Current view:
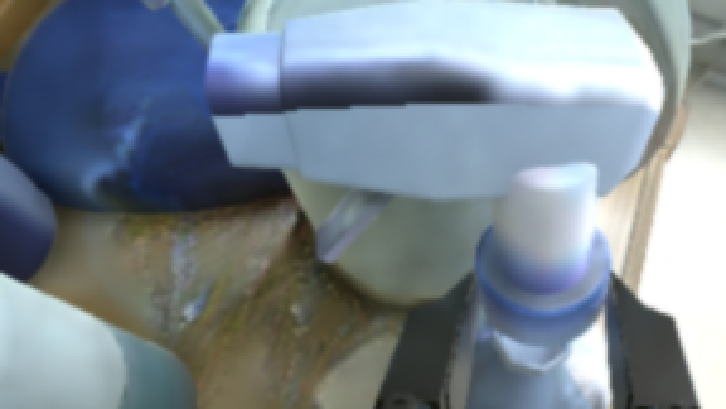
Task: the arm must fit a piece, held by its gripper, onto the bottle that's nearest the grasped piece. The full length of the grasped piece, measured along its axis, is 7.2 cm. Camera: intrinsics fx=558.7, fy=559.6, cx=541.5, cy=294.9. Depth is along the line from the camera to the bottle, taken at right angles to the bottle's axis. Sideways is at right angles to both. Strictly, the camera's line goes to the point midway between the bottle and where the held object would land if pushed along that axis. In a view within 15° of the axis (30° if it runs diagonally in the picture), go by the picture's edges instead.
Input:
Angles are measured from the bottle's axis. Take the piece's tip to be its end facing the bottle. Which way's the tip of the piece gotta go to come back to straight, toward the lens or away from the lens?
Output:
Away
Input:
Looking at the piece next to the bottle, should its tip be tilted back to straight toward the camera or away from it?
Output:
Its tip should be tilted back away from the camera.
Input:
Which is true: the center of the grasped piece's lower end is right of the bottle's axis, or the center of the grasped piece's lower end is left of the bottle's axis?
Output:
Left
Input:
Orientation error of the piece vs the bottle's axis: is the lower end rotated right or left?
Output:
Right
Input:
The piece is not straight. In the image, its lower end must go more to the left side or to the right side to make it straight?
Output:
left
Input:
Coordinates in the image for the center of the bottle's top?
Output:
(536, 329)
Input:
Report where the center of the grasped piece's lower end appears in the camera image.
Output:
(542, 290)
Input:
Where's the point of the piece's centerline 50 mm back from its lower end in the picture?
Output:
(545, 146)
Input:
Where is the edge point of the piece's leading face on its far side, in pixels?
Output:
(564, 243)
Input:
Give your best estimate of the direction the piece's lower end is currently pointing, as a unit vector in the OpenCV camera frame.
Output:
[-0.01, 0.52, 0.86]
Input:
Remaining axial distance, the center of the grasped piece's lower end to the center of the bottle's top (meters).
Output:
Hard to tell from this far: about 0.0310 to 0.0490 m. A closer look would help.
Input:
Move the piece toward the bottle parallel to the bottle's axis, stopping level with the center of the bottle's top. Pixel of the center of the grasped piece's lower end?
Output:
(527, 328)
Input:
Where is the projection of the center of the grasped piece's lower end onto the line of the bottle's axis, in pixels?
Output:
(552, 292)
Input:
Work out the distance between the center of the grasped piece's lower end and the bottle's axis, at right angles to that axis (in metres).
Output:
0.0027 m
